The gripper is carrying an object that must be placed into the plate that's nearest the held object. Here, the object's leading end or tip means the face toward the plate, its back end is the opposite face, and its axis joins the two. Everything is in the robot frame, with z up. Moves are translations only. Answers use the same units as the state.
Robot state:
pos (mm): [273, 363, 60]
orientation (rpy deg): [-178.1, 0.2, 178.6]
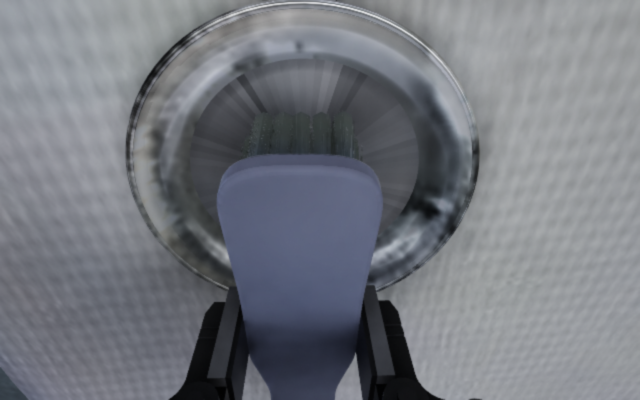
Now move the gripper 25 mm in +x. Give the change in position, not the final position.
[25, 0, 0]
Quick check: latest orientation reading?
[-178.1, 0.2, 178.6]
